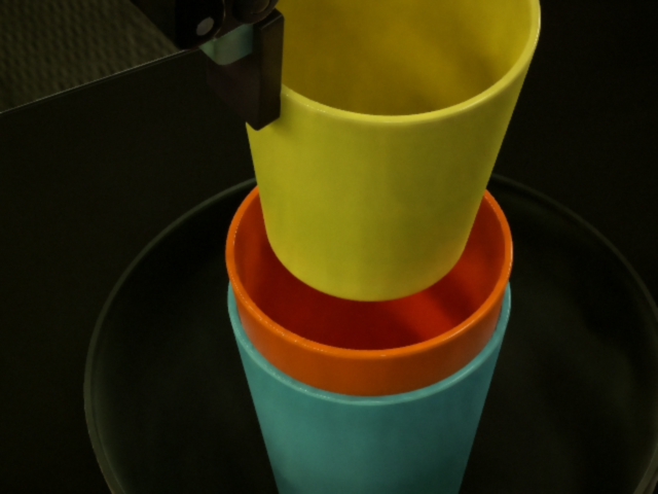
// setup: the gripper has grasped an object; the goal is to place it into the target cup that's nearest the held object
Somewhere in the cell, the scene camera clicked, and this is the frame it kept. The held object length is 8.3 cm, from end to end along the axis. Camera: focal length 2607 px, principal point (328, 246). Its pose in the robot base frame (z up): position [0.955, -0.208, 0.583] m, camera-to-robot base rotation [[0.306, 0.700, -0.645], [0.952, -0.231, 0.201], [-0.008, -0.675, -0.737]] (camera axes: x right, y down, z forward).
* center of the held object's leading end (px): (366, 226)
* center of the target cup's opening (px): (369, 246)
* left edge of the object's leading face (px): (265, 222)
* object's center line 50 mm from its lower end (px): (376, 99)
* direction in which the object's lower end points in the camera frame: [-0.04, 0.64, 0.76]
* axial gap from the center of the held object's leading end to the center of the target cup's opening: 4 mm
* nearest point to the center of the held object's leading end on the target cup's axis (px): (369, 237)
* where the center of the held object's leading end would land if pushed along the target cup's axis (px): (366, 235)
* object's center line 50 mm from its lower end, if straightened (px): (367, 93)
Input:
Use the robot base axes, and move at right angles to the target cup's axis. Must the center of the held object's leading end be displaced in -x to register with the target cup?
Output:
no
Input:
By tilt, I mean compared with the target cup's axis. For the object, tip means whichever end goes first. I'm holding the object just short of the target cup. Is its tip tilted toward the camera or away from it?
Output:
Away from the camera.
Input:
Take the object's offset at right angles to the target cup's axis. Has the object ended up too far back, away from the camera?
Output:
Yes
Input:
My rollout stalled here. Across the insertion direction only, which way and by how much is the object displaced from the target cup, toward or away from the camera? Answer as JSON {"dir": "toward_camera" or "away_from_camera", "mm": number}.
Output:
{"dir": "away_from_camera", "mm": 4}
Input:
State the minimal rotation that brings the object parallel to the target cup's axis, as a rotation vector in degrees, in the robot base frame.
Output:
[2, -3, 0]
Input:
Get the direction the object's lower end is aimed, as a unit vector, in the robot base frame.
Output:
[-0.05, -0.03, -1.00]
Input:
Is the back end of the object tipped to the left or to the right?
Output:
right
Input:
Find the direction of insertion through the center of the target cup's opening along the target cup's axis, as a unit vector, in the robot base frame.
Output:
[0.00, 0.00, -1.00]
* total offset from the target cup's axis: 4 mm
